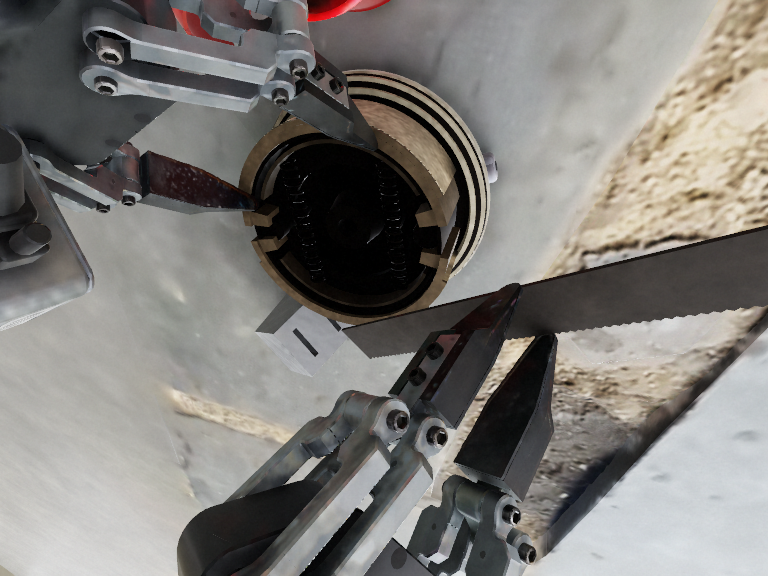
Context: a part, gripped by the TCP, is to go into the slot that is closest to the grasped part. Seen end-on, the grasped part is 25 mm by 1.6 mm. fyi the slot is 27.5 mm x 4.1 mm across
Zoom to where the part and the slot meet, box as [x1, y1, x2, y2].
[240, 230, 540, 530]
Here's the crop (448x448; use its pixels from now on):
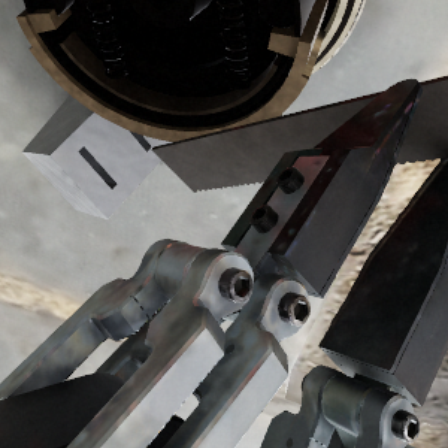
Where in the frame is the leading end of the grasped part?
(173, 170)
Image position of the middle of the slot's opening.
(98, 168)
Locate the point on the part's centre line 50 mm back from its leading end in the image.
(264, 153)
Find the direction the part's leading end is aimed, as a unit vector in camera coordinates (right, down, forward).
[-0.63, 0.21, 0.75]
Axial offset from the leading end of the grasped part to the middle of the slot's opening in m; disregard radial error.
0.0873 m
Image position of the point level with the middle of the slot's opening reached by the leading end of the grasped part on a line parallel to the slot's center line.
(84, 159)
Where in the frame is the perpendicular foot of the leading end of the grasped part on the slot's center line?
(190, 181)
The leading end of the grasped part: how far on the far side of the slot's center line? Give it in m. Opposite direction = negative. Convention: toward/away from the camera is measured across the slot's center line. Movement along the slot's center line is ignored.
-0.0082
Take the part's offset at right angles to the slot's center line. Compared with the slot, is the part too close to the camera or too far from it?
Too close
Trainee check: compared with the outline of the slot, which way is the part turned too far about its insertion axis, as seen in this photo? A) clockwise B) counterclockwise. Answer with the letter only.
B
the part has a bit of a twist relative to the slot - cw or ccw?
ccw
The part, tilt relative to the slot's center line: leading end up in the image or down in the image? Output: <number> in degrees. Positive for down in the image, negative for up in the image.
10
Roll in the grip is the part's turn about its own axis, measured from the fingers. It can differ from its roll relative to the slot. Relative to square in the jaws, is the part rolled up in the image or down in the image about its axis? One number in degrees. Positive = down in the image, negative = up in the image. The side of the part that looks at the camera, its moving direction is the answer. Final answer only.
3
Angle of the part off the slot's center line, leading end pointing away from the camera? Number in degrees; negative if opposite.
-4
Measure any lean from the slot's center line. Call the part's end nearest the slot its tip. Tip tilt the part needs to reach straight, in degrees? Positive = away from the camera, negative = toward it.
+4°
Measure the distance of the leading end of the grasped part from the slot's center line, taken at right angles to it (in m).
0.0089 m
